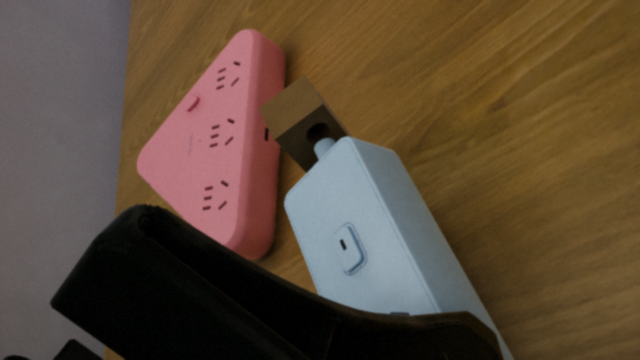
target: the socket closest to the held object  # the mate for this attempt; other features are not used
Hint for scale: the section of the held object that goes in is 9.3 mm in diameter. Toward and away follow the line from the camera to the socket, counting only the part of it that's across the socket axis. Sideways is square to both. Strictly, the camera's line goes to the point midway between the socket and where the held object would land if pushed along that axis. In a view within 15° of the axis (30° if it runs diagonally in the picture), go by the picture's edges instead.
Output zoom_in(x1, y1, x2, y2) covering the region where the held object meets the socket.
zoom_in(270, 110, 370, 210)
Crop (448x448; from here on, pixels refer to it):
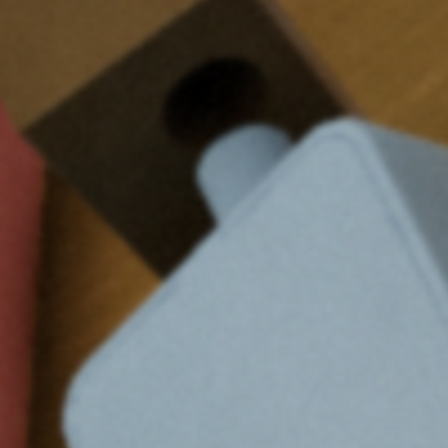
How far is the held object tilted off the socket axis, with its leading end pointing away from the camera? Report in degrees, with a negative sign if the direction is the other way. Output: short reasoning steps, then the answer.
If it were straight, the held object would be seen about 44° from end-on
It's seen about 55° from end-on
Its tail end leans 55 - 44 = 11° farther from the camera, so its leading end points closer to the camera
Answer: -11
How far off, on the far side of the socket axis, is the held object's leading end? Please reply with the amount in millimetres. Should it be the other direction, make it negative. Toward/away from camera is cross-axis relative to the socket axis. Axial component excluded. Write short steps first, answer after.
Leading end at [242, 155], socket at [216, 104]
Gap along the axis ≈ 3.0 mm
Pushed straight in, it lands at [230, 136]
Its miss has a component of 34.4 px farther from the camera
Scale that way ≈ 7.91 px/mm
Offset = 34.4 / 7.91 = 4.3 mm
Answer: 4.3
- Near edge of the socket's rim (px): [194, 67]
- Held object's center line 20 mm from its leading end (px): [322, 323]
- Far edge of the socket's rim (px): [237, 140]
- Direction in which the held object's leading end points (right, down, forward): [-0.35, -0.77, 0.53]
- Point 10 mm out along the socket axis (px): [255, 170]
